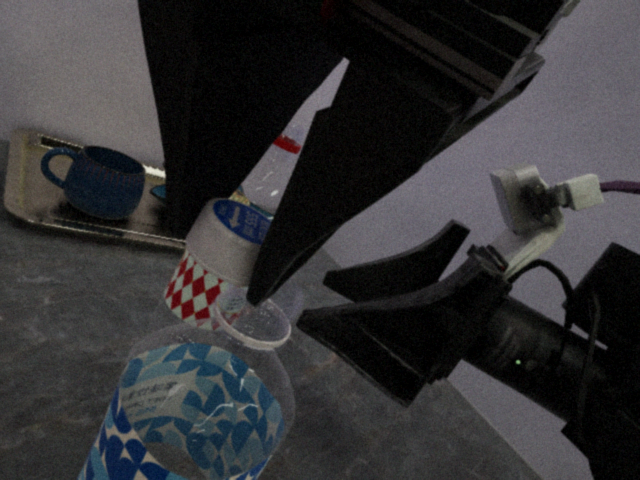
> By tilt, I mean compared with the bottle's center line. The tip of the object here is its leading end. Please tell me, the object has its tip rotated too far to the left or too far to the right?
Too far to the left.
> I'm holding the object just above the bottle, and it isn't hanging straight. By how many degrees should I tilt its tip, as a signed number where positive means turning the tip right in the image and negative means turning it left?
4.1°
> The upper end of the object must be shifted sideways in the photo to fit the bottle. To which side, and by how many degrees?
Left, 4.1°
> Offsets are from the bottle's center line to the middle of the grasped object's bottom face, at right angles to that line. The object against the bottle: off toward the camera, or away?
toward the camera
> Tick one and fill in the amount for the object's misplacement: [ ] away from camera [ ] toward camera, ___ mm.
Toward camera, 2.5 mm
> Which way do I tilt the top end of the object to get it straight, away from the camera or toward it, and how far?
Away from the camera, 2.5 degrees
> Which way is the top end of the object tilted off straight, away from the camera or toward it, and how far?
Toward the camera, 2.5 degrees
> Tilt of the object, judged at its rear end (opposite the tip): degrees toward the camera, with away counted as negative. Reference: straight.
2.5°
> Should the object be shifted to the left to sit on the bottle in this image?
No
